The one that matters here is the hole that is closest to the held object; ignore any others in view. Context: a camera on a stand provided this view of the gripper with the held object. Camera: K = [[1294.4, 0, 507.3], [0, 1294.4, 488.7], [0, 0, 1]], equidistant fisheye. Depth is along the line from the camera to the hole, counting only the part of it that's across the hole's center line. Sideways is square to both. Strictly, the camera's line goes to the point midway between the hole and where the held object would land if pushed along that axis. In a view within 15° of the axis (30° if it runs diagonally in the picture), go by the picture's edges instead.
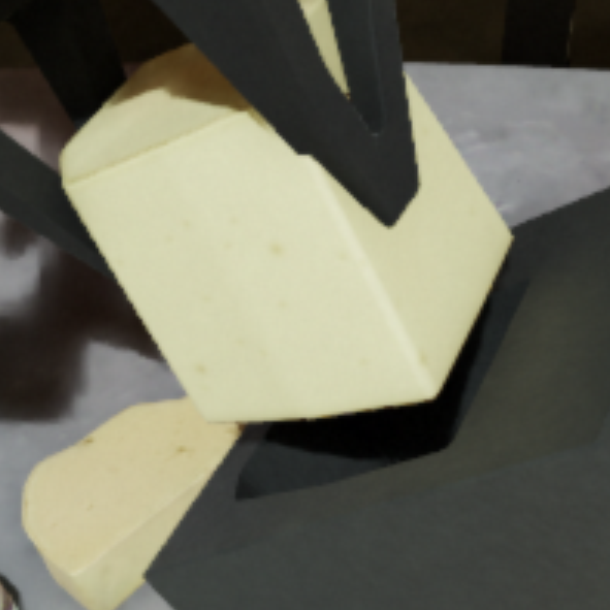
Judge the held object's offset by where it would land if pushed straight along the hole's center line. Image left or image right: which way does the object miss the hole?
Image right
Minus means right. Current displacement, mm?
-3.6 mm
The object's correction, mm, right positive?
-3.6 mm
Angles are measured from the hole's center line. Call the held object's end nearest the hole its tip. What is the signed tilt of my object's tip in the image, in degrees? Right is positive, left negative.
-6°
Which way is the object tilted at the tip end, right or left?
Left
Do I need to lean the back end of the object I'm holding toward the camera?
No.
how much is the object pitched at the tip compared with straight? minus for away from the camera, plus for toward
-7°
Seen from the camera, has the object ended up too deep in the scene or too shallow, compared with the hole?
Too deep
